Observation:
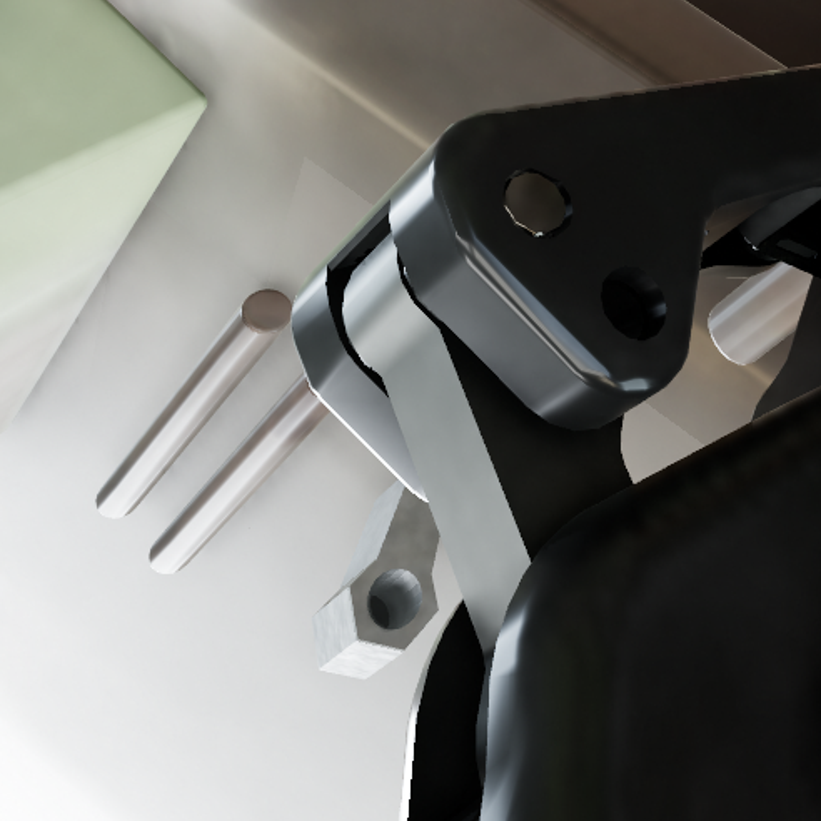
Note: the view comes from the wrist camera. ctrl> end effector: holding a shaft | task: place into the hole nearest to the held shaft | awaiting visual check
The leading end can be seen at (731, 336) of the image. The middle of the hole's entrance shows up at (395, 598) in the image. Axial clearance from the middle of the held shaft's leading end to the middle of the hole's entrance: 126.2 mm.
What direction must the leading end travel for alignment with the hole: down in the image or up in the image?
Down
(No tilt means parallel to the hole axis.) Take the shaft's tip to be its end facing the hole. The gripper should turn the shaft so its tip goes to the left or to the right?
So the tip goes to the right.
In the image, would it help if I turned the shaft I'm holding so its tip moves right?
Yes
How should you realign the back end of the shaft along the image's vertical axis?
Tilt it down
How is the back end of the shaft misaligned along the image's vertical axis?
Tilted up
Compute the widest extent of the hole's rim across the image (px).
62
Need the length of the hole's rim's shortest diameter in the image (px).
53
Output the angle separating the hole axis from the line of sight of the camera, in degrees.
27
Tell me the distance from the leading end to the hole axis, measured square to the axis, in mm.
8
